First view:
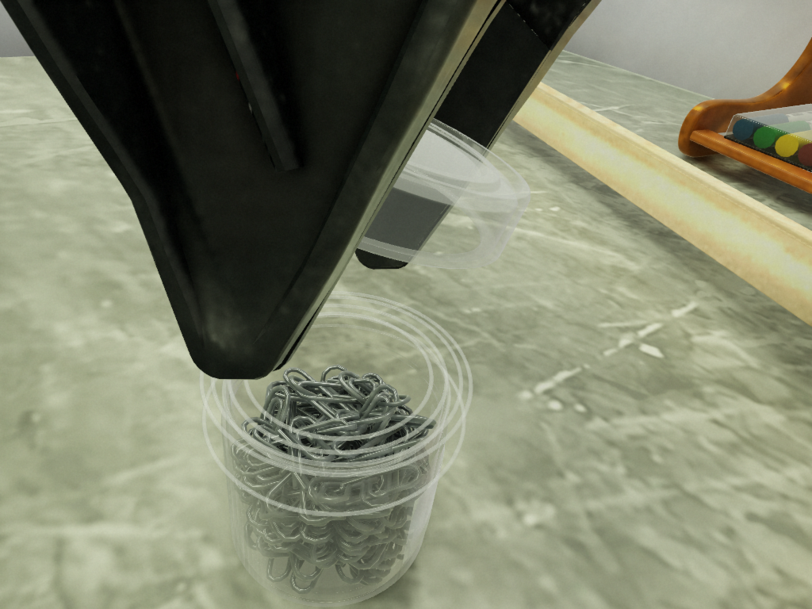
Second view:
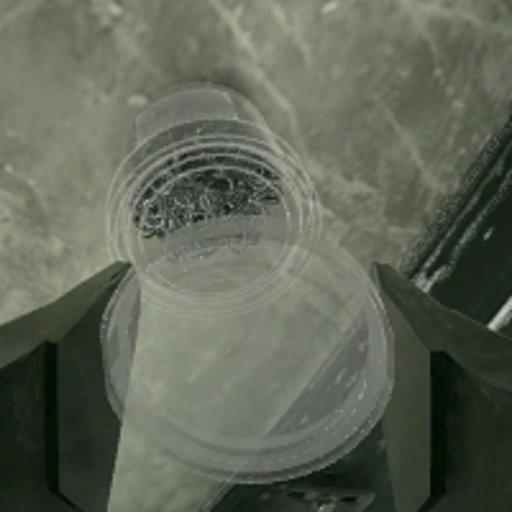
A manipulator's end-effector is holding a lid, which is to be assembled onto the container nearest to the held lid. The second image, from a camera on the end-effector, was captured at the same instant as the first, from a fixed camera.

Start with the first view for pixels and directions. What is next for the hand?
Tilt the lid's tail end 17 deg left and 7 deg to the near side, pivoting on its leading end. Then slide it straight on.
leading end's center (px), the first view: [350, 181]
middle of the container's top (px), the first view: [340, 365]
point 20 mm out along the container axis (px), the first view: [345, 291]
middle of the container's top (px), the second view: [216, 236]
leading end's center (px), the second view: [247, 345]
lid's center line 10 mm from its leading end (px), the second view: [245, 370]
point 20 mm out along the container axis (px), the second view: [227, 279]
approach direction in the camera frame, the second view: [-0.21, -0.36, 0.91]
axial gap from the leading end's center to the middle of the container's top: 44 mm
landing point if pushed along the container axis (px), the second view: [218, 235]
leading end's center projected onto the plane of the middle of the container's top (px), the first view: [339, 367]
